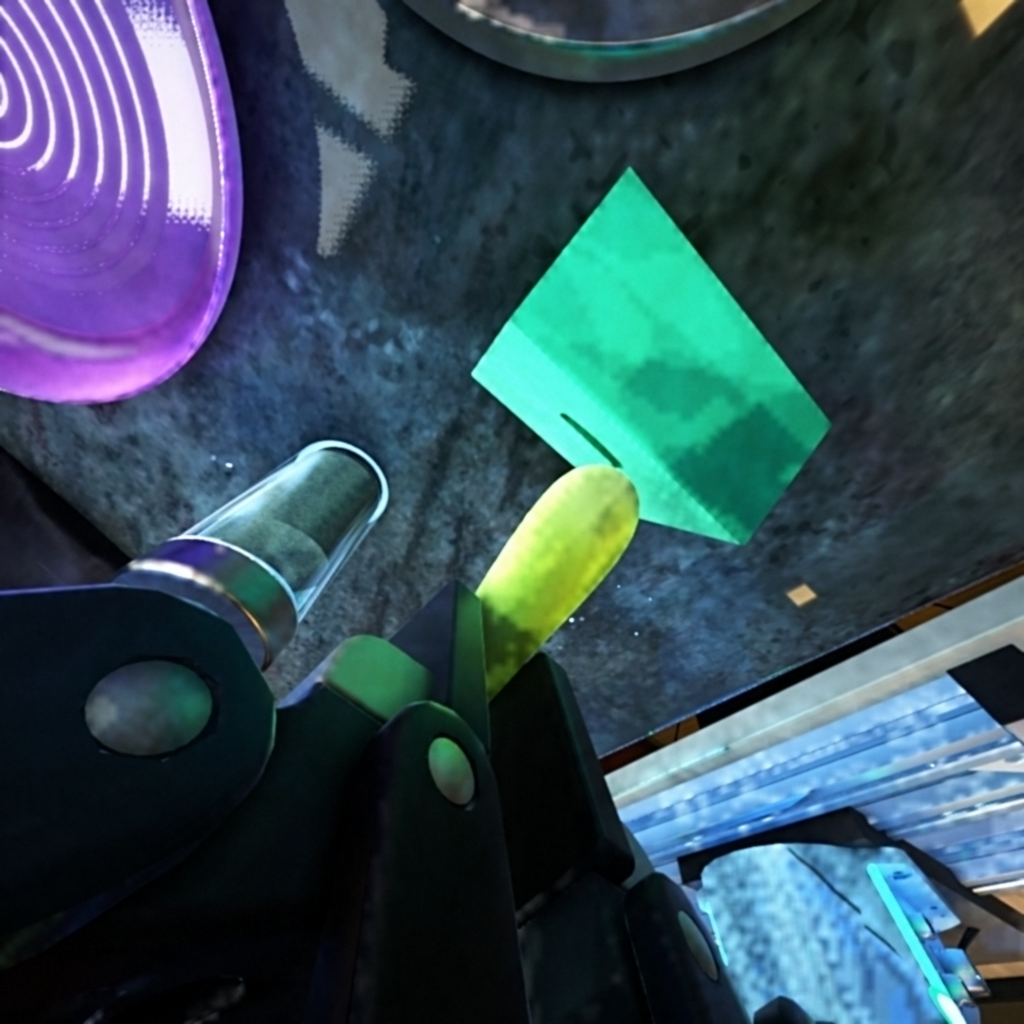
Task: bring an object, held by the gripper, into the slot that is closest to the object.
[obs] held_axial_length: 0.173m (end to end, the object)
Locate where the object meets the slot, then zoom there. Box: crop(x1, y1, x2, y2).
crop(410, 290, 900, 780)
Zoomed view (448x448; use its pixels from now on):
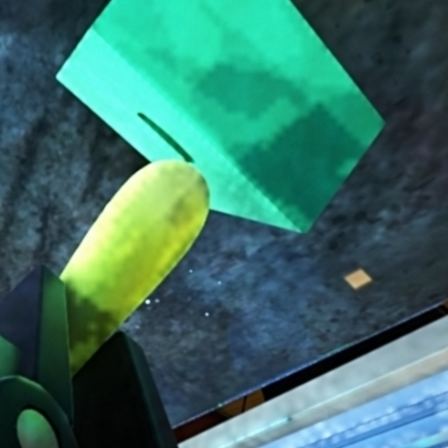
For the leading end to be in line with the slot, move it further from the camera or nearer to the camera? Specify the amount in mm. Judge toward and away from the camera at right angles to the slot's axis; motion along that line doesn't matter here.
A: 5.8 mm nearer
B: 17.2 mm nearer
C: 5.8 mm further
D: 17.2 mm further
D
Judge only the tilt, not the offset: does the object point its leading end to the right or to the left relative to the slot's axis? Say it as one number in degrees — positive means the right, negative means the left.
-0.1
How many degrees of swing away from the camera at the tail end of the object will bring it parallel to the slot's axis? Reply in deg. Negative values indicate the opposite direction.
6.0
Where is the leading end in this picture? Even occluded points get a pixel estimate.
(194, 170)
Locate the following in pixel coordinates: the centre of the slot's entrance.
(167, 138)
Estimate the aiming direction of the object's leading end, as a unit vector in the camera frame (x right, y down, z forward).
[0.61, -0.78, 0.15]
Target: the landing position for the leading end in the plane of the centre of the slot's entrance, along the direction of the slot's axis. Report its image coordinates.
(214, 143)
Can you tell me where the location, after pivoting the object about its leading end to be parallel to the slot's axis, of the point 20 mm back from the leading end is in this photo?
(143, 238)
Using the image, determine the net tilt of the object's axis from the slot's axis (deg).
6.0
